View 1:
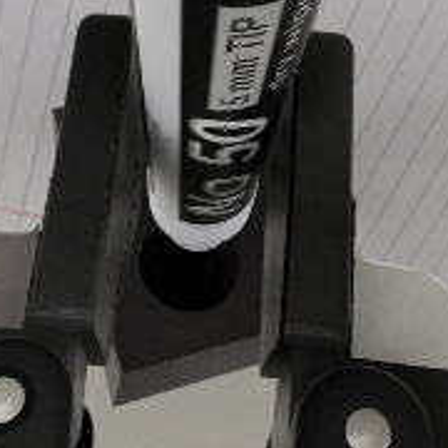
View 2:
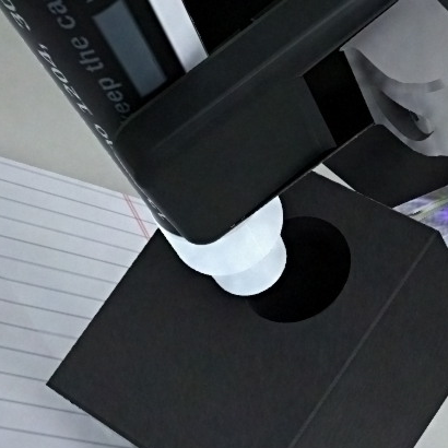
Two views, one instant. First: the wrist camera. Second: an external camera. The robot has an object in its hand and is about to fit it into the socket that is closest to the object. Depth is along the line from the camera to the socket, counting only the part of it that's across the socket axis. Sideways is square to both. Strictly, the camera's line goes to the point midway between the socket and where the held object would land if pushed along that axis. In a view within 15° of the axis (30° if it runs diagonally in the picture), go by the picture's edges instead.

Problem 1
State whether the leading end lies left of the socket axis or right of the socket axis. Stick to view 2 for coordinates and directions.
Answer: Left
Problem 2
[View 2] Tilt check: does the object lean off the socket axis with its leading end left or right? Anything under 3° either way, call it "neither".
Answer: Left
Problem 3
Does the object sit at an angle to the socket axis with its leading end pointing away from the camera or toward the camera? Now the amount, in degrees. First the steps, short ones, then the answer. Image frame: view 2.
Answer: Leading end at (248, 260)
50 mm back along its center line: (142, 81)
If it were straight, that would be at (97, 76)
The difference has a component of 29.3 px toward the camera
At about 6.09 px/mm, that's 29.3 / 6.09 = 4.8 mm
Its back end leans asin(4.8 / 50) = 6° that way, so its leading end points away from the camera
Final answer: 6° away
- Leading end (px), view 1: (198, 218)
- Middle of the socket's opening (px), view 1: (190, 260)
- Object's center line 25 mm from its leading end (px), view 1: (203, 170)
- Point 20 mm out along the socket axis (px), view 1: (204, 223)
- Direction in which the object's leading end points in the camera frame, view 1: [-0.02, 0.38, 0.92]
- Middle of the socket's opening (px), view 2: (294, 268)
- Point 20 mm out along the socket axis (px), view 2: (249, 209)
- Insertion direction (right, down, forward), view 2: [0.34, 0.38, 0.86]
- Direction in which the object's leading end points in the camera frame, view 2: [0.23, 0.36, 0.90]
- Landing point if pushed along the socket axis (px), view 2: (271, 287)
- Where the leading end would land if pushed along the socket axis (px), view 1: (191, 236)
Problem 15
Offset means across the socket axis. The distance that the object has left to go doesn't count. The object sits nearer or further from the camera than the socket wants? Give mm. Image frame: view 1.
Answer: Further, 4.6 mm.
